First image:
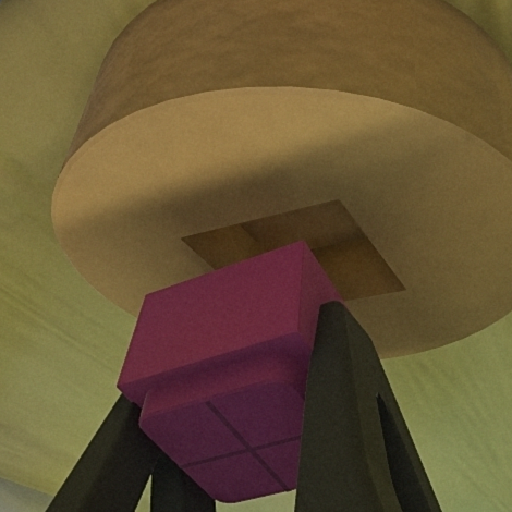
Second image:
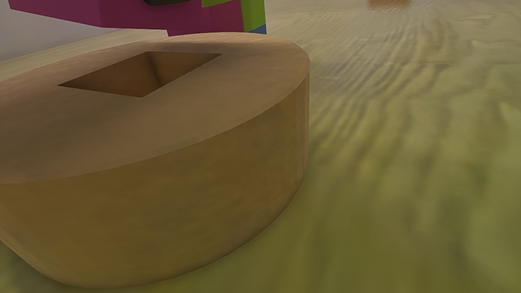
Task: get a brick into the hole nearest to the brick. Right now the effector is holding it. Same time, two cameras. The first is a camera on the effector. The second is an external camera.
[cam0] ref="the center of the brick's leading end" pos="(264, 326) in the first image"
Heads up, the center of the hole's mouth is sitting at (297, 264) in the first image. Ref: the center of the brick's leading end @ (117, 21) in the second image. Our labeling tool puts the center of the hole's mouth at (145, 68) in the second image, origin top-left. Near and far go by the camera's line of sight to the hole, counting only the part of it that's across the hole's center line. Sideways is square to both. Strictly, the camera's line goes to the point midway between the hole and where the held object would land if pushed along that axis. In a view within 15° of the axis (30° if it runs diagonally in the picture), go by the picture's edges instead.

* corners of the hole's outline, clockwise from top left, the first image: (179, 238), (338, 198), (407, 290), (265, 315)
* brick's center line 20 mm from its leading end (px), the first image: (253, 424)
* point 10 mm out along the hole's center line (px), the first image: (293, 312)
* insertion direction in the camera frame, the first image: [0.07, -0.77, 0.64]
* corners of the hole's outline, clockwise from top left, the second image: (56, 85), (147, 51), (223, 53), (141, 97)
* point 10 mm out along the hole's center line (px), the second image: (131, 31)
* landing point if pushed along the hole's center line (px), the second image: (134, 66)
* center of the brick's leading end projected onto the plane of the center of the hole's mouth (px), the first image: (271, 268)
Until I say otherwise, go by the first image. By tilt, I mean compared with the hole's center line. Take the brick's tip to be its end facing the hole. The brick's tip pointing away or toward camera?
away
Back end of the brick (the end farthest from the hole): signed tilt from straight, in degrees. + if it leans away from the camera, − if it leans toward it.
-15.3°
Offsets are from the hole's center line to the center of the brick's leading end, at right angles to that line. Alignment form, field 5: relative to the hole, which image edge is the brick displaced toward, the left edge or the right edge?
Left edge
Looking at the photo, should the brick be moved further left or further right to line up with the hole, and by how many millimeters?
Further right, 4.9 mm
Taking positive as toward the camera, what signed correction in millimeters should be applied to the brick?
+2.1 mm
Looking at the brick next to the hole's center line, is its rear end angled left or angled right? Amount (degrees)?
right, 0.1°
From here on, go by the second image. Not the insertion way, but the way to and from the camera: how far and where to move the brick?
4.7 mm closer to the camera
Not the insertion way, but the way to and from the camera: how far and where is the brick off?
4.7 mm too far from the camera
